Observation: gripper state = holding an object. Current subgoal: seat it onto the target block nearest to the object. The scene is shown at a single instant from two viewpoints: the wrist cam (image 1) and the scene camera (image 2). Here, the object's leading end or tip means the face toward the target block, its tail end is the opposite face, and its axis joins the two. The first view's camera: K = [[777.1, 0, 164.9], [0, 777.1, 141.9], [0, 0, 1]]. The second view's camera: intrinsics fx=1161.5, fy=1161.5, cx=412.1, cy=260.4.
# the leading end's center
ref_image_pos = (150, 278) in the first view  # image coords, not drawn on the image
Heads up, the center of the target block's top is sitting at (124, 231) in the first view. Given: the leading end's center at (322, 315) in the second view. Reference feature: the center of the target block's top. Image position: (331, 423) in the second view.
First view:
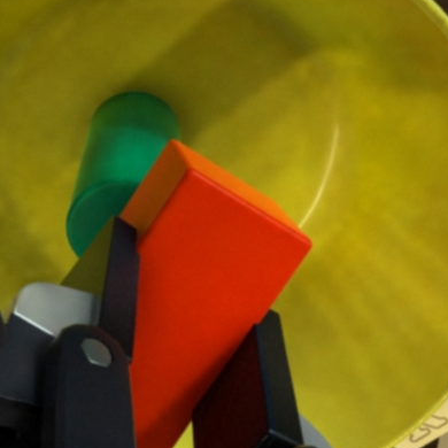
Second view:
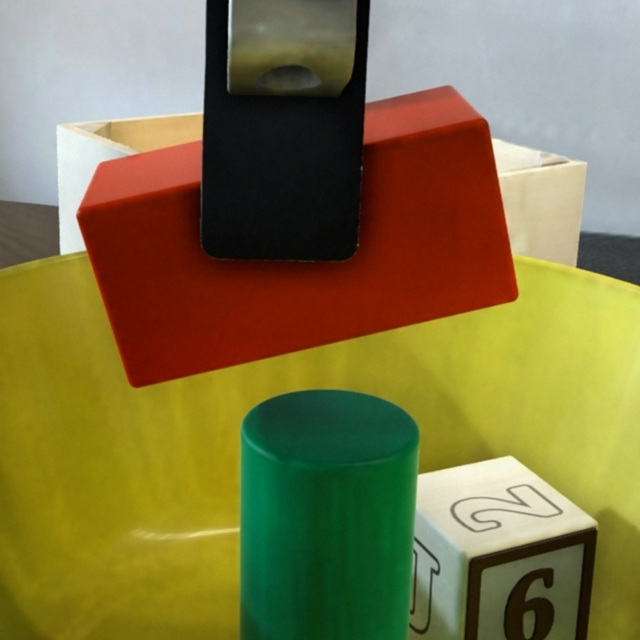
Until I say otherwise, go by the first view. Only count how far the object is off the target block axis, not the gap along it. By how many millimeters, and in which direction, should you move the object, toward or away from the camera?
2 mm toward the camera
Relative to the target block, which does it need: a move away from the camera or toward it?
toward
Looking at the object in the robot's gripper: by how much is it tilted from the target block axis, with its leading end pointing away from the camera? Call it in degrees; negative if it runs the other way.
13
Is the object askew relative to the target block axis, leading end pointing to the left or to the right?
Left
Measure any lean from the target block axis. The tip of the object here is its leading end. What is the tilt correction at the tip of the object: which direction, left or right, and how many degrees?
Right, 7°
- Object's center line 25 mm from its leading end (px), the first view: (164, 327)
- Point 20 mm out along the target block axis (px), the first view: (118, 279)
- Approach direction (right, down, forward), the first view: [0.01, -0.42, 0.91]
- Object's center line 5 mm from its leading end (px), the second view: (315, 287)
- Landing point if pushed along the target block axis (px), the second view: (318, 404)
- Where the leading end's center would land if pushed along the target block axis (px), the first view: (152, 241)
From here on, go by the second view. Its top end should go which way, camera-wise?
Away from the camera.
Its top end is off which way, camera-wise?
Toward the camera.
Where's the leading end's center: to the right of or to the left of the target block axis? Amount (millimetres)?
Left, 2 mm
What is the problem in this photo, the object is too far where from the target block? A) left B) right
A
